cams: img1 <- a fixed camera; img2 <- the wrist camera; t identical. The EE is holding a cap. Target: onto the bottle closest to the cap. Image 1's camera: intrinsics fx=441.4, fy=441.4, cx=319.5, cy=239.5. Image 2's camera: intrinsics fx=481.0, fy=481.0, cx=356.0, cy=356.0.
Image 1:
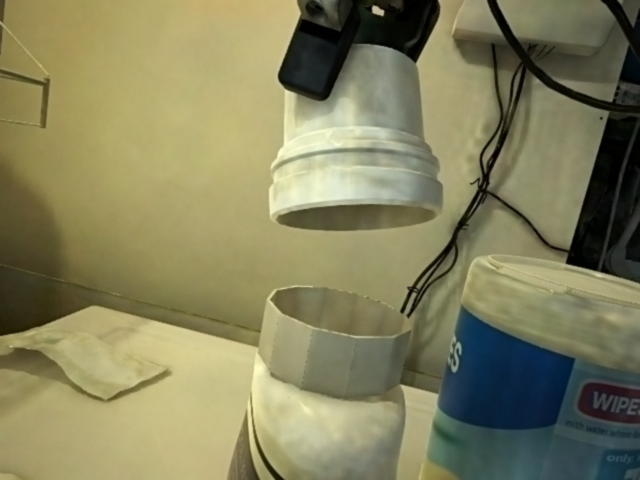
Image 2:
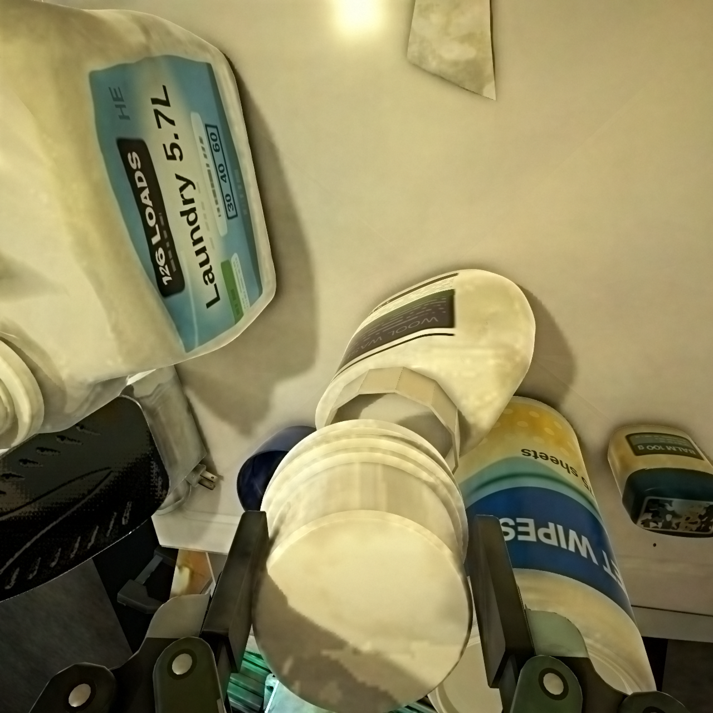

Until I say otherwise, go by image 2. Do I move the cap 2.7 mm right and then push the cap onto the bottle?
Not yet. Tilt the cap's back end 8.6° left and 17.9° farther from the camera, pivoting on its leading end. Then make that move, and slide it straight on.
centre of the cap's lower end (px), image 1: x=354, y=219
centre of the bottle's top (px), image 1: x=339, y=307
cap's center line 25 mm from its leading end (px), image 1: x=353, y=162
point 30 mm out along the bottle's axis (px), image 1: x=351, y=242
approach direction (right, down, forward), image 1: [-0.18, 0.97, 0.16]
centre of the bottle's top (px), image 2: x=387, y=451
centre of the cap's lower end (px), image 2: x=361, y=508
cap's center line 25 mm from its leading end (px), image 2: x=361, y=542
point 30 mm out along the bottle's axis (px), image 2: x=373, y=493
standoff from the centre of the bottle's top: 40.4 mm
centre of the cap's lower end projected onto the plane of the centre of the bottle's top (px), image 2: x=381, y=450
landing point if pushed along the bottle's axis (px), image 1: x=336, y=309
